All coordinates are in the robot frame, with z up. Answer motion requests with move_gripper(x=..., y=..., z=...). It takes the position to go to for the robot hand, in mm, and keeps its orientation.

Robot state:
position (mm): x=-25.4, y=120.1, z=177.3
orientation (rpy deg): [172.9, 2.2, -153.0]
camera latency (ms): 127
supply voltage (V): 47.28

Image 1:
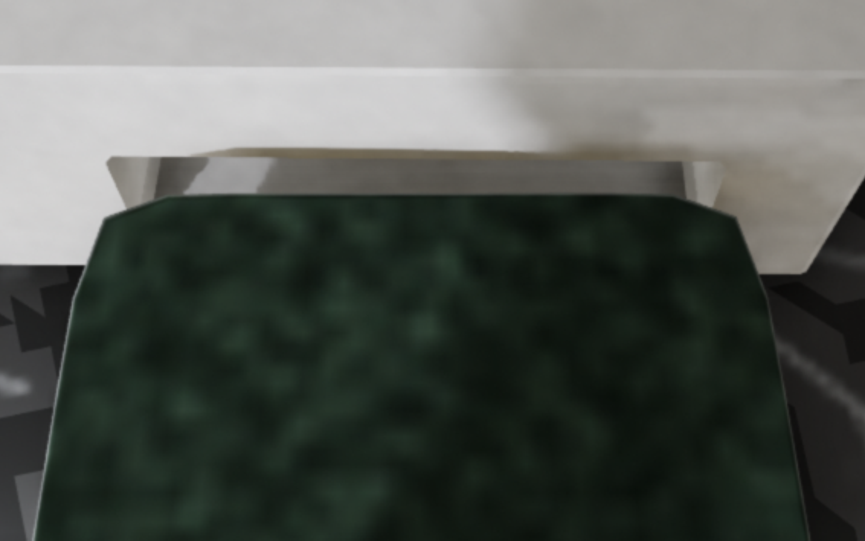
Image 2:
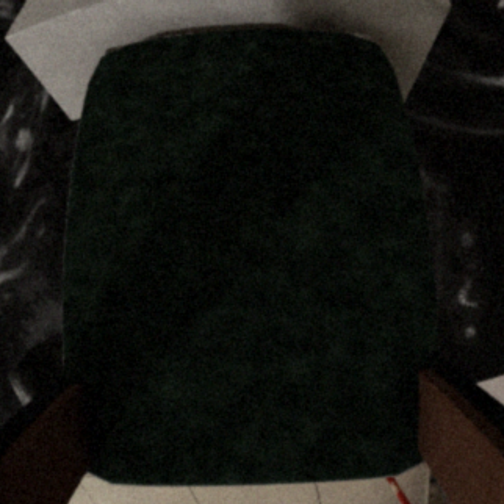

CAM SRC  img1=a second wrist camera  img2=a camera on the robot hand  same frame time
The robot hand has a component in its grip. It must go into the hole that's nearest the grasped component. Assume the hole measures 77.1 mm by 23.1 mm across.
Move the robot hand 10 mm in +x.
move_gripper(x=-15.4, y=120.1, z=177.3)
